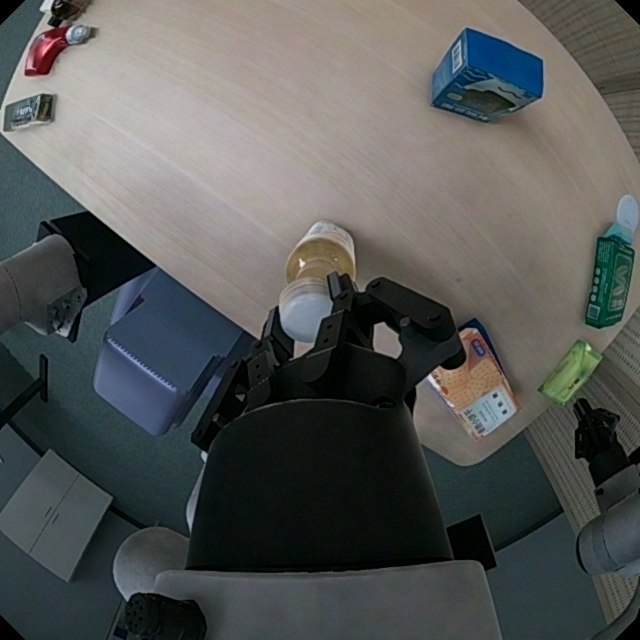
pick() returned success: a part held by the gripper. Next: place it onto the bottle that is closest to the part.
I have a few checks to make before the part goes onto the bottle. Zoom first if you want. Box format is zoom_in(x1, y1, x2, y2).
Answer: zoom_in(240, 230, 370, 360)
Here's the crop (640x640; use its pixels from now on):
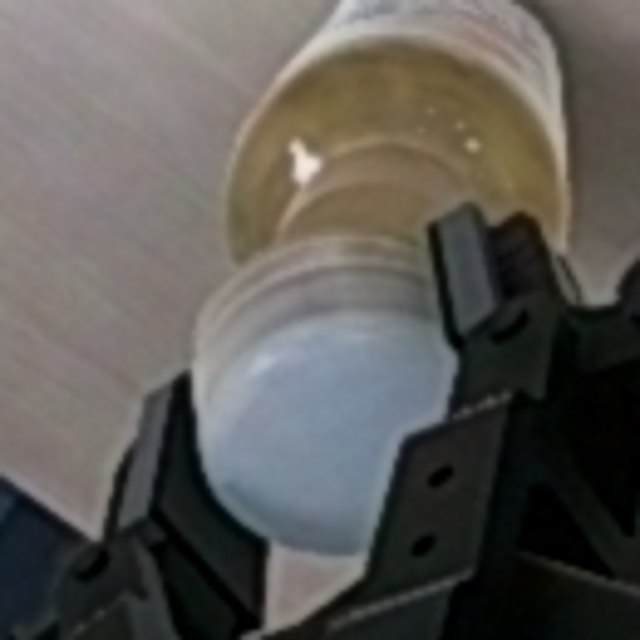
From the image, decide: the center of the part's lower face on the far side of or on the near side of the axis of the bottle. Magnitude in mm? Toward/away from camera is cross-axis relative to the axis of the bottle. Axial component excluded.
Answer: 0.0 mm
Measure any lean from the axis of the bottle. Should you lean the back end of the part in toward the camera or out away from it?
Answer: toward
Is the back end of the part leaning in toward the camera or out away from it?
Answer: away
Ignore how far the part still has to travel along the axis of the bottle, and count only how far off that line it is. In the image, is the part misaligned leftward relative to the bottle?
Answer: Yes
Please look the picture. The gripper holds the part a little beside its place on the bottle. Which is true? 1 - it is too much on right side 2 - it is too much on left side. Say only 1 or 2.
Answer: 2
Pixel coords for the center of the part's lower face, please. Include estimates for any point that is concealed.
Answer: (340, 354)
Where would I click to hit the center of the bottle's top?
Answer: (375, 292)
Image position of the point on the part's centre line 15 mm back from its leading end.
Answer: (351, 423)
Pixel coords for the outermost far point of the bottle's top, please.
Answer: (348, 394)
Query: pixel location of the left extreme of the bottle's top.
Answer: (264, 263)
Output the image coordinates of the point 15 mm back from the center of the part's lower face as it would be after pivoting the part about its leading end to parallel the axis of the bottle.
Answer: (328, 397)
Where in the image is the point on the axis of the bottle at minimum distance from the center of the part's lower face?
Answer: (359, 359)
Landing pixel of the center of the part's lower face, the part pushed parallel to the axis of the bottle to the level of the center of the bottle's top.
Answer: (358, 288)
